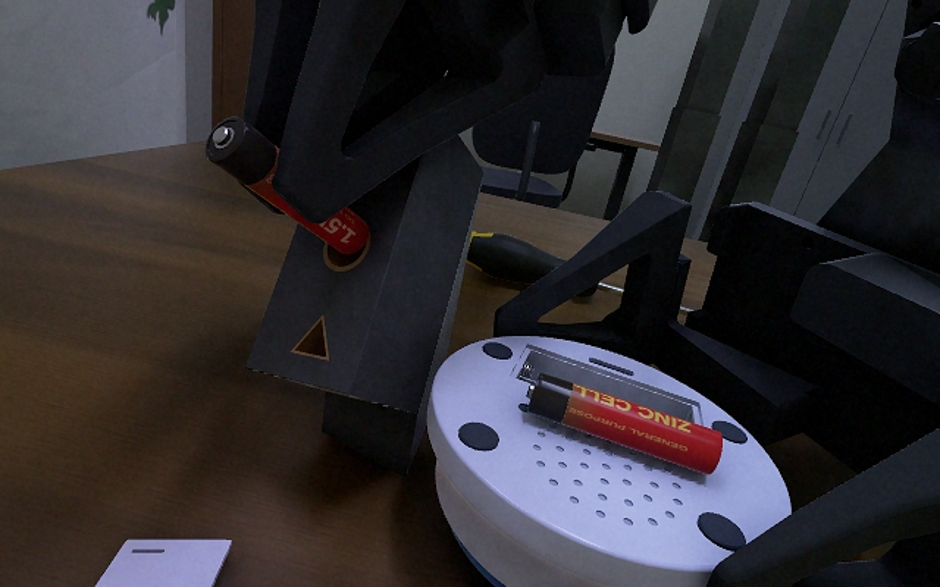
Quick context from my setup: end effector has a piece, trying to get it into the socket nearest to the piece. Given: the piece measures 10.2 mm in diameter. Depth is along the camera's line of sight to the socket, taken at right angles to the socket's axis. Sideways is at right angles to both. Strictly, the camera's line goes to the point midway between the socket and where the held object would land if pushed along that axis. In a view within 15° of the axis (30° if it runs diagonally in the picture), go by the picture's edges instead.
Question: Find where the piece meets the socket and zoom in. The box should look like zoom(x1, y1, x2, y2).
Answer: zoom(290, 190, 440, 340)
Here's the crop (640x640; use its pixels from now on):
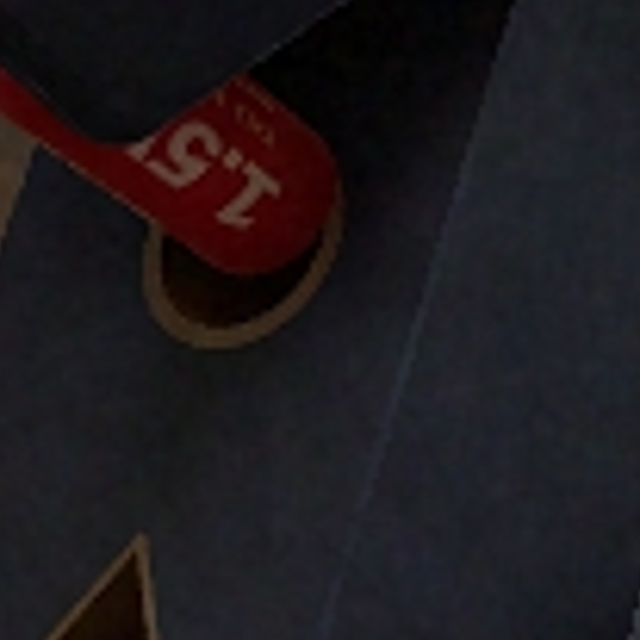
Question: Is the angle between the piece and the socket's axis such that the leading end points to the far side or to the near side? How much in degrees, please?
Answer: 0°
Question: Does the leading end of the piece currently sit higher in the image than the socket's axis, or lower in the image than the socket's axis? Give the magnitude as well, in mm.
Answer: 2.7 mm higher
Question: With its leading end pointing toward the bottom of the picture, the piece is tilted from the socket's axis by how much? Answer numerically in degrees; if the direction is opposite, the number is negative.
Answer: 1
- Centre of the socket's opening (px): [241, 237]
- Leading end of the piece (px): [270, 203]
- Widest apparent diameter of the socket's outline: 197 px
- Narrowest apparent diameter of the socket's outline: 144 px
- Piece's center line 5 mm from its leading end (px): [222, 166]
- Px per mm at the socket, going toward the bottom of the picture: 16.3
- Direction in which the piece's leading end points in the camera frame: [0.37, 0.34, 0.86]
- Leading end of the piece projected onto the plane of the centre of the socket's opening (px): [273, 206]
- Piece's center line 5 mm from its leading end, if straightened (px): [221, 167]
